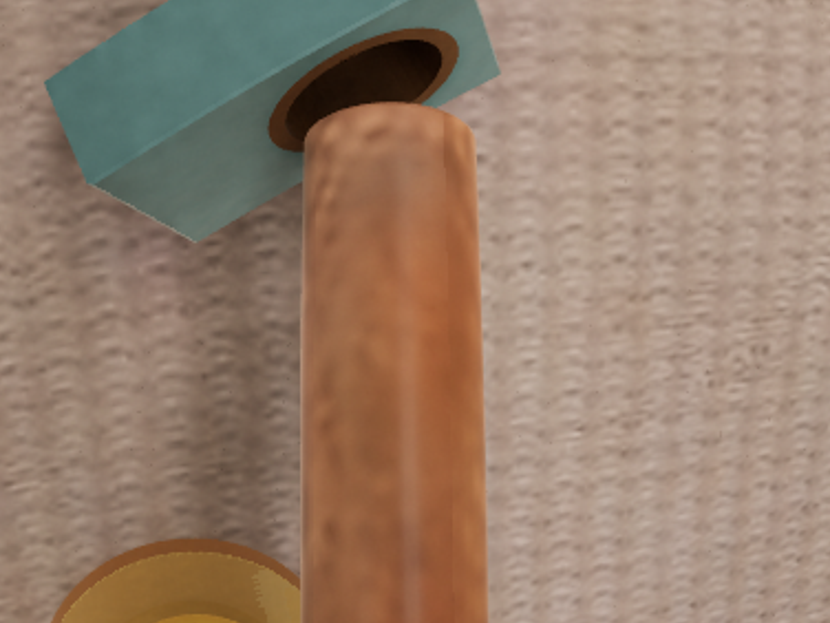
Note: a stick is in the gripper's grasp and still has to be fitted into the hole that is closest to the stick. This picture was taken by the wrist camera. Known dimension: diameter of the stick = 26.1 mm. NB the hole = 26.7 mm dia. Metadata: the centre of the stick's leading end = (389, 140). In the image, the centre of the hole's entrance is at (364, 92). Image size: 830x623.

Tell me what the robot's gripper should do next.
Swing the stick's rear end 24 degrees to the right and 7 degrees away from the viewer, pivoting on its leading end. Then push it straight in.
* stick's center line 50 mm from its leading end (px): (393, 461)
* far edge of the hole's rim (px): (380, 122)
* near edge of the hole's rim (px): (345, 58)
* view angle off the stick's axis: 63 degrees
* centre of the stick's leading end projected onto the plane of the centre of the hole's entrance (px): (364, 93)
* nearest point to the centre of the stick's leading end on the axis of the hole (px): (390, 139)
